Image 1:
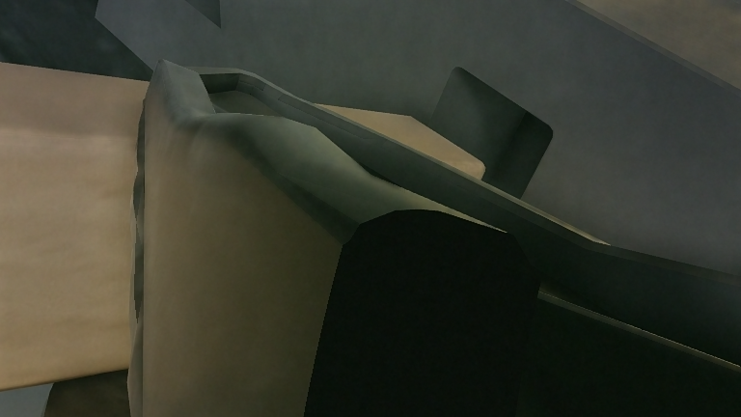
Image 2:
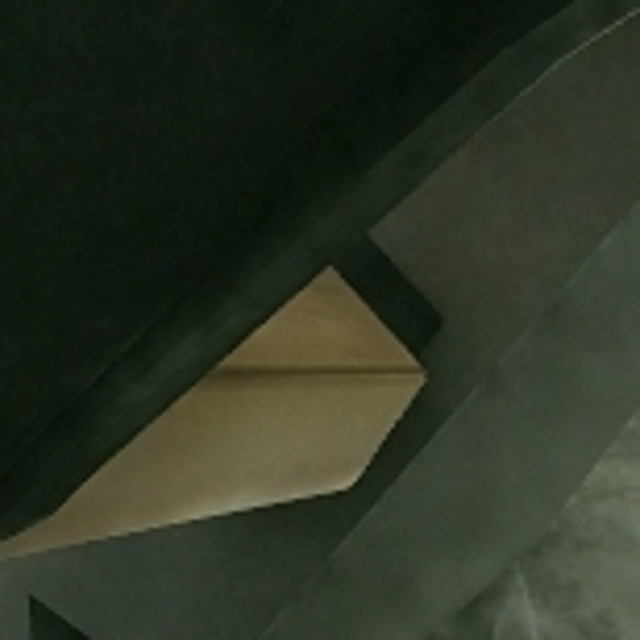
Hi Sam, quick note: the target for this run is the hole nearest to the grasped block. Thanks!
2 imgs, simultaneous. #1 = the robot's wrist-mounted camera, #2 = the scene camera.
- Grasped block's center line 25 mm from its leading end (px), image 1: [279, 221]
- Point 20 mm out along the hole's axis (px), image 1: [364, 200]
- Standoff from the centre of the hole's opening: 4.1 mm

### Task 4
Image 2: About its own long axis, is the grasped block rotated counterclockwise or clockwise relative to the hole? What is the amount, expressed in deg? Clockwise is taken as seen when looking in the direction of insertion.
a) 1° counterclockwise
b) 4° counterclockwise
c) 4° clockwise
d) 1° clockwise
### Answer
b

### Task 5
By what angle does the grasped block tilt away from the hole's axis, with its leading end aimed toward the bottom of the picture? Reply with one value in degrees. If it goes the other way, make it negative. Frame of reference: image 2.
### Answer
1
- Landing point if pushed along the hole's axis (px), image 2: [349, 351]
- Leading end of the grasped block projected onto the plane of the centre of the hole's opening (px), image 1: [431, 215]
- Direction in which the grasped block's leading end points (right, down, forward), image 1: [0.67, 0.00, 0.74]
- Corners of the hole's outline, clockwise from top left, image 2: [308, 168], [446, 321], [349, 438], [228, 276]

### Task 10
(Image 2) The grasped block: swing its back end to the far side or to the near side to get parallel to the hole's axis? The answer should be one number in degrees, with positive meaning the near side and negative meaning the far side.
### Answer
7
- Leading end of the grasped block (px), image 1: [413, 219]
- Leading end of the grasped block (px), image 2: [327, 352]
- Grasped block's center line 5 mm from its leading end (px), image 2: [292, 351]
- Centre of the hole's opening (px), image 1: [461, 183]

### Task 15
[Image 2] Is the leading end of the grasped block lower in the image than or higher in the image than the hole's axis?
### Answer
Lower
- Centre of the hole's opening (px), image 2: [327, 296]

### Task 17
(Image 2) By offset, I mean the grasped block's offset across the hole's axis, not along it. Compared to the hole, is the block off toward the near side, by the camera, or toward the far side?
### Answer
Toward the near side, 3.8 mm.
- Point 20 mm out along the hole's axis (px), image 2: [191, 283]
